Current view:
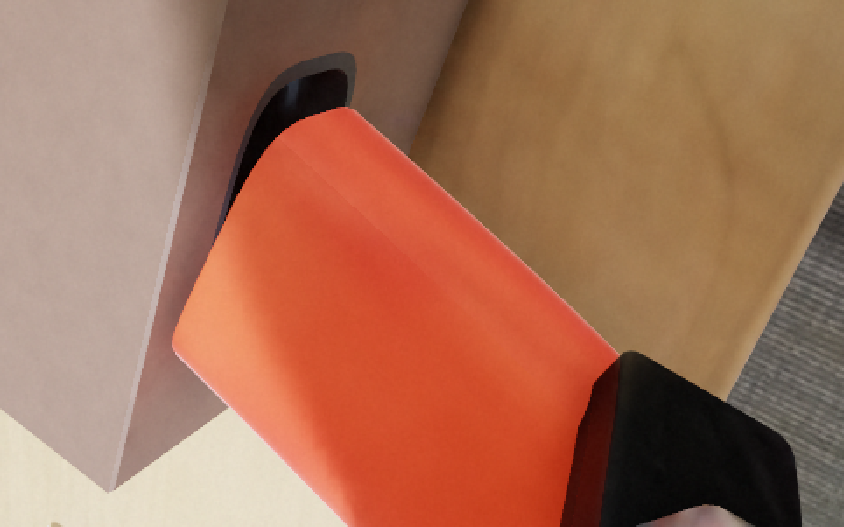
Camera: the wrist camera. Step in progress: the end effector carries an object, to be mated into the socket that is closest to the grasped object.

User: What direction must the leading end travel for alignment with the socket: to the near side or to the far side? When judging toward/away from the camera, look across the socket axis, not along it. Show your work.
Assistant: Leading end at (257, 234), socket at (272, 215)
Gap along the axis ≈ 3.5 mm
Pushed straight in, it lands at (236, 220)
Its miss has a component of 26.6 px to the near side
Scale that way ≈ 3.21 px/mm
Offset = 26.6 / 3.21 = 8.3 mm
Final answer: Far side

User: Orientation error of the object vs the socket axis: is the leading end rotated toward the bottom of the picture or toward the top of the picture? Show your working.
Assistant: Leading end at (257, 234)
30 mm back along its center line: (426, 395)
If it were straight, that would be at (450, 361)
The difference has a component of 41.2 px toward the bottom of the picture
At about 8.21 px/mm, that's 41.2 / 8.21 = 5.0 mm
Its tail end leans asin(5.0 / 30) = 10° that way, so its leading end points toward the top of the picture
Final answer: Up

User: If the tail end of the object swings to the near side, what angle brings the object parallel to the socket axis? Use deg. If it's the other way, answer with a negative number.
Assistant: 4

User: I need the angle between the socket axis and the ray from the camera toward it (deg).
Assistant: 66

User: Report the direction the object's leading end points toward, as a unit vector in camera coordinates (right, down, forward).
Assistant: [-0.72, -0.67, 0.17]

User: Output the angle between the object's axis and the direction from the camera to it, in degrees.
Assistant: 70

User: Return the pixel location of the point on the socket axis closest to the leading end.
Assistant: (292, 228)

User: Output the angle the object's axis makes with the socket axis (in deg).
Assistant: 10

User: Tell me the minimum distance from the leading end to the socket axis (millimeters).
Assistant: 8.9
